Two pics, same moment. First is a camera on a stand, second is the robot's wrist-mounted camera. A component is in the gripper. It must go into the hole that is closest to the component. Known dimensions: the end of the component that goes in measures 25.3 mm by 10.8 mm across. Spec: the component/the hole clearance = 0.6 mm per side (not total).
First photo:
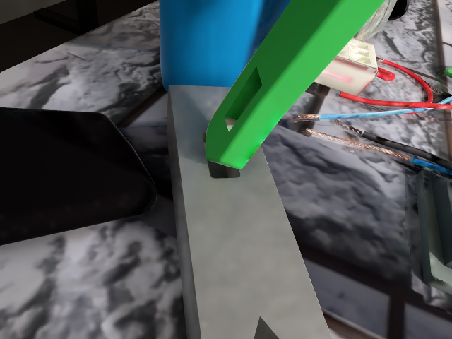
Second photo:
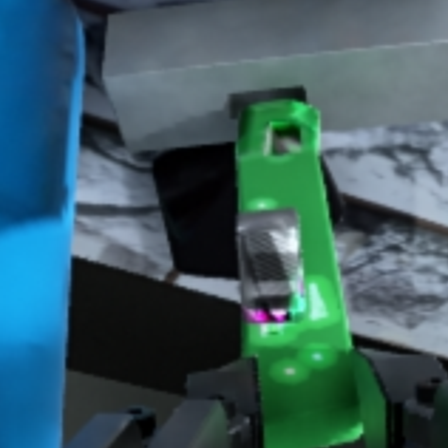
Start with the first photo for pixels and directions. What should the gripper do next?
Tilt the component's back end 20° left and 5° toward the camera, pivoting on its leading end. Turn it 4° counterclockwise, as seen from its back end. Shift the component 1.6 mm right and 4.0 mm away from the camera. Then slide it straight in.
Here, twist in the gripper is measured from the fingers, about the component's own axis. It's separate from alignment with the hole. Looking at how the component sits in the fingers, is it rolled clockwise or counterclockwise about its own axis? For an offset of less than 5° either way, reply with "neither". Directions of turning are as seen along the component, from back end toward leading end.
neither
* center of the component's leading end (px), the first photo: (215, 154)
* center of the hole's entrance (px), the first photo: (220, 153)
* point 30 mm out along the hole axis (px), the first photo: (233, 91)
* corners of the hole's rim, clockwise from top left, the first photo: (201, 132), (228, 132), (241, 177), (210, 178)
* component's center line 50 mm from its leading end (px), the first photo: (296, 48)
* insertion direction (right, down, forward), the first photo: [-0.17, 0.68, 0.72]
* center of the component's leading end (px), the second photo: (277, 113)
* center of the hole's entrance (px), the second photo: (265, 102)
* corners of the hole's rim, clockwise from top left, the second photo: (221, 94), (304, 85), (308, 111), (227, 119)
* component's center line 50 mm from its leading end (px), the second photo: (281, 192)
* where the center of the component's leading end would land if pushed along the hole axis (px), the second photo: (276, 107)
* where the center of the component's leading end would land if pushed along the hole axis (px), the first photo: (214, 159)
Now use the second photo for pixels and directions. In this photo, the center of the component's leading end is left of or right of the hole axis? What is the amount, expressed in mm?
right, 3.6 mm
